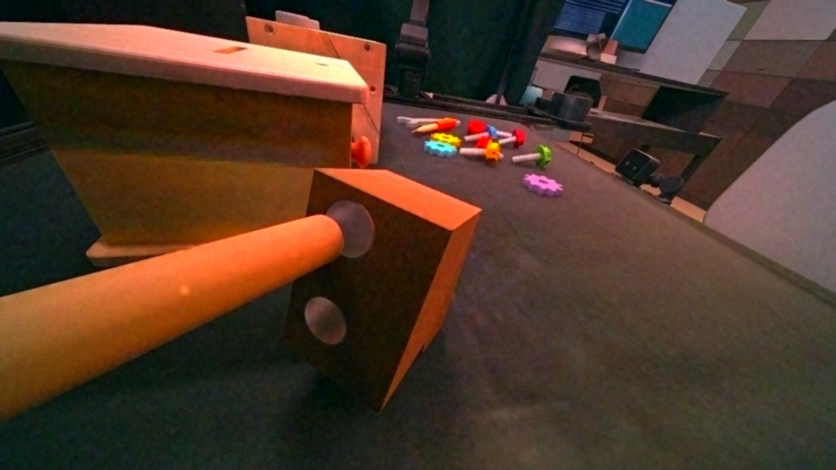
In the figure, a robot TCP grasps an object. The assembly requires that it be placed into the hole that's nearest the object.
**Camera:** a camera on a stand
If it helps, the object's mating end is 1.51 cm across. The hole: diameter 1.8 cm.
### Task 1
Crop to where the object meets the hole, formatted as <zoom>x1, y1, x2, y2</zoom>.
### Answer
<zoom>150, 110, 450, 410</zoom>
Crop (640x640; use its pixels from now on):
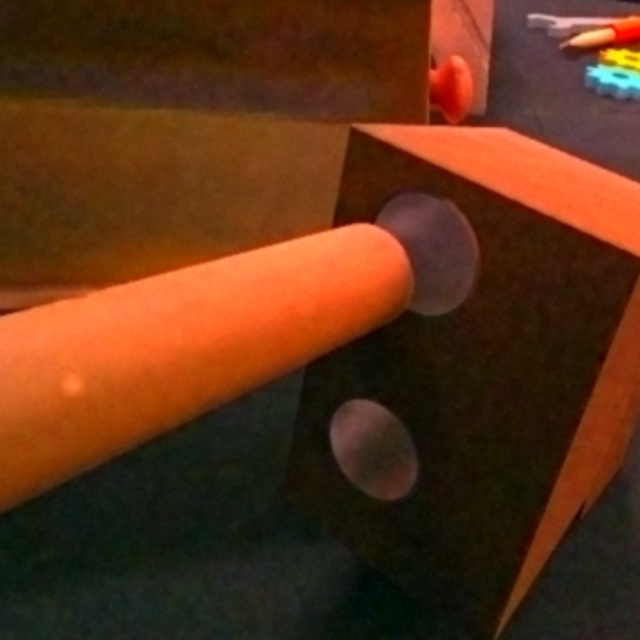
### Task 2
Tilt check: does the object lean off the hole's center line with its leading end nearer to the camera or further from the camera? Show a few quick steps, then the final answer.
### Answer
If it were straight, the object would be seen about 43° from end-on
It's seen about 47° from end-on
Its tail end leans 47 - 43 = 4° further from the camera, so its leading end points nearer to the camera
Final answer: nearer
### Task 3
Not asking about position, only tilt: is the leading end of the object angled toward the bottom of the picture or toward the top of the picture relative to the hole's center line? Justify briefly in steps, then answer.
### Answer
Leading end at (380, 269)
30 mm back along its center line: (167, 352)
If it were straight, that would be at (169, 333)
The difference has a component of 17.8 px toward the bottom of the picture
At about 10.16 px/mm, that's 17.8 / 10.16 = 1.8 mm
Its tail end leans asin(1.8 / 30) = 3° that way, so its leading end points toward the top of the picture
Final answer: up
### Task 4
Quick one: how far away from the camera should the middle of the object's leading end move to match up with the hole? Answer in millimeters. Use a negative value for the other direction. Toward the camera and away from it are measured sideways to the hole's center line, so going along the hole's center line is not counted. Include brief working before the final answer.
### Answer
Leading end at (380, 269), hole at (421, 255)
Gap along the axis ≈ 1.5 mm
Pushed straight in, it lands at (387, 267)
Its miss has a component of 35.4 px further from the camera
Scale that way ≈ 5.37 px/mm
Offset = 35.4 / 5.37 = 6.6 mm
Final answer: -6.6
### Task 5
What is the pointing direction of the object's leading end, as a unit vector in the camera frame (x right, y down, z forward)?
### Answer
[0.42, -0.27, 0.87]
